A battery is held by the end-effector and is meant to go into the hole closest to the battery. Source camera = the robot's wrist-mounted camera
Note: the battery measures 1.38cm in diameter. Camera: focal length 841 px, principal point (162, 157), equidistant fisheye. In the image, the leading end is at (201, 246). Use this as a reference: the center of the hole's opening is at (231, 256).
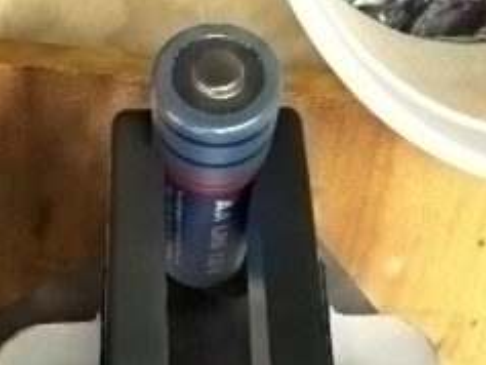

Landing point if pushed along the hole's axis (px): (203, 254)
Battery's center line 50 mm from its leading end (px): (218, 69)
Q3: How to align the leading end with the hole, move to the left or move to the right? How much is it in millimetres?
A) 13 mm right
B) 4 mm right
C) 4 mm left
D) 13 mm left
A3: B
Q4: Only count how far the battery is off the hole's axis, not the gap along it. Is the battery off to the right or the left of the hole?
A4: It's off to the left.
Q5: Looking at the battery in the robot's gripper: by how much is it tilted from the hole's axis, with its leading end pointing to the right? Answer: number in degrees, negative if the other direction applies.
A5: -9
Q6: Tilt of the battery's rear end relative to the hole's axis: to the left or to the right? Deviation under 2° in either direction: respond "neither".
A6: Right
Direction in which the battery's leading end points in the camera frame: [0.01, 0.46, 0.89]
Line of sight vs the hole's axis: 33°
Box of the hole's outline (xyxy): [184, 217, 279, 297]
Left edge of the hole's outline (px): (185, 269)
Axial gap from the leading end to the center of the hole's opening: 2 mm
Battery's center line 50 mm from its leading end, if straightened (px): (122, 2)
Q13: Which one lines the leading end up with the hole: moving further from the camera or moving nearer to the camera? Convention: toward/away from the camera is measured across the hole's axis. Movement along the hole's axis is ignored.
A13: Nearer
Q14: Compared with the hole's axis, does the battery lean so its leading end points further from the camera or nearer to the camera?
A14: Further
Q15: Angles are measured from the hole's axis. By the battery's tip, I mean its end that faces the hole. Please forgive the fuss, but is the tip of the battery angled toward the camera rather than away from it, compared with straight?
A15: No
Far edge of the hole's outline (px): (220, 219)
